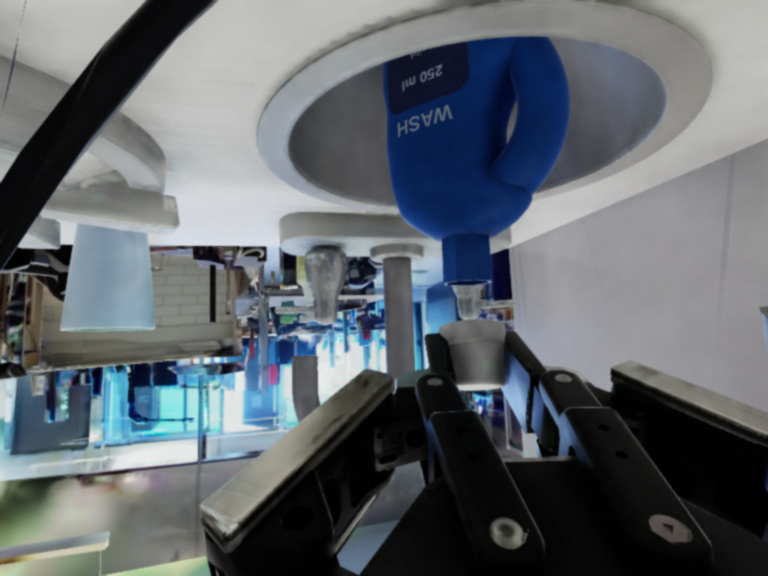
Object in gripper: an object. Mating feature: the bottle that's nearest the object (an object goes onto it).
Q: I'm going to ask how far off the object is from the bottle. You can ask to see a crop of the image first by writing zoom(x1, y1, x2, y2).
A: zoom(360, 230, 550, 420)
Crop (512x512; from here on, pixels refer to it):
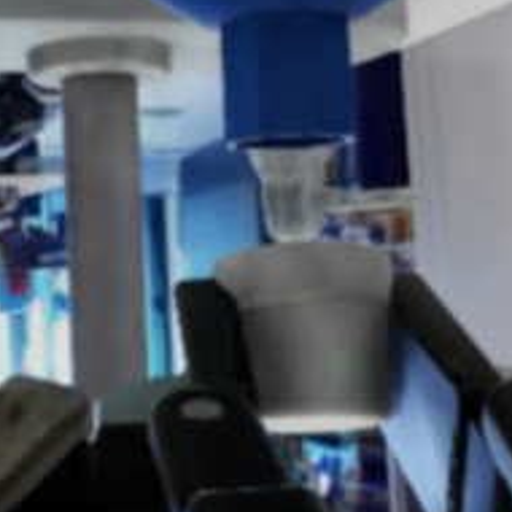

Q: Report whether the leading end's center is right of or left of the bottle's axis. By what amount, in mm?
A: 0 mm

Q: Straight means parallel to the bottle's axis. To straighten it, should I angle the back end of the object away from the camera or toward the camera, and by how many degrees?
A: Away from the camera, 13 degrees

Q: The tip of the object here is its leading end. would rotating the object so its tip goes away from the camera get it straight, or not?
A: no

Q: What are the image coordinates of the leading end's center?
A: (299,262)

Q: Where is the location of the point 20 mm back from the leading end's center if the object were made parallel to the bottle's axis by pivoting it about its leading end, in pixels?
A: (307,403)

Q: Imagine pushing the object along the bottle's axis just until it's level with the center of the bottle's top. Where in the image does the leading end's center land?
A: (292,139)

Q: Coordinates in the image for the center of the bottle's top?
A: (290,143)

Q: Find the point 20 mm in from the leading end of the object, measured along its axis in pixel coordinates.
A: (310,403)

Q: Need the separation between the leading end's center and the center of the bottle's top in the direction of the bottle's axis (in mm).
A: 18 mm

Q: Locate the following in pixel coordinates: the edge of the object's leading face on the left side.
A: (211,267)

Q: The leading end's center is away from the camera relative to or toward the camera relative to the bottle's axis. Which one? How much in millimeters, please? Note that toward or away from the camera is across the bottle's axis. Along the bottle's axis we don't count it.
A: Unclear from this view: probably between 15 mm toward and 0 mm. I'd look again from closer, or from another side.

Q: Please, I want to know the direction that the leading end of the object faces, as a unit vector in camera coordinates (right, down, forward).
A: [-0.01, -0.94, 0.33]
